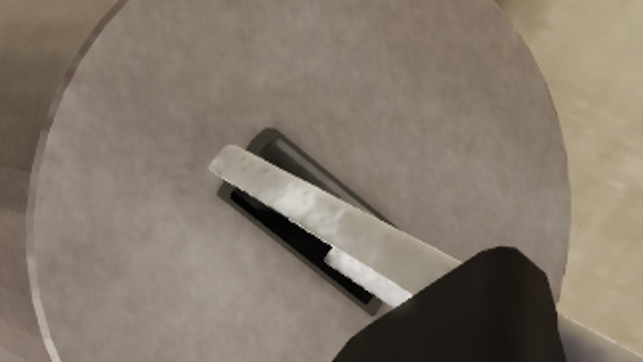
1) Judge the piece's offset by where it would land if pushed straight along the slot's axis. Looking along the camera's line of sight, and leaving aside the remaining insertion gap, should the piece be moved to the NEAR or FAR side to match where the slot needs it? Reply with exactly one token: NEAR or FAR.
FAR

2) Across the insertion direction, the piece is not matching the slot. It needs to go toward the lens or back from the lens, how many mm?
Back from the lens, 11 mm.

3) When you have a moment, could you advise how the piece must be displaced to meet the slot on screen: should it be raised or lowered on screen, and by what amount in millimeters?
Lowered, 1 mm

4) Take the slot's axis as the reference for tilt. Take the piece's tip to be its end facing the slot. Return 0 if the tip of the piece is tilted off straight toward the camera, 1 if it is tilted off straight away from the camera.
1

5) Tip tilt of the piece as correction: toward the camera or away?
As correction, the tip should be tilted 11° toward the camera.

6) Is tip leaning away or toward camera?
away

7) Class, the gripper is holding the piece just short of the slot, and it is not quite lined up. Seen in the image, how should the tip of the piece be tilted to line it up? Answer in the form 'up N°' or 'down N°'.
down 6°

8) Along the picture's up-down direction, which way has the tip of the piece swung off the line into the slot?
Upward
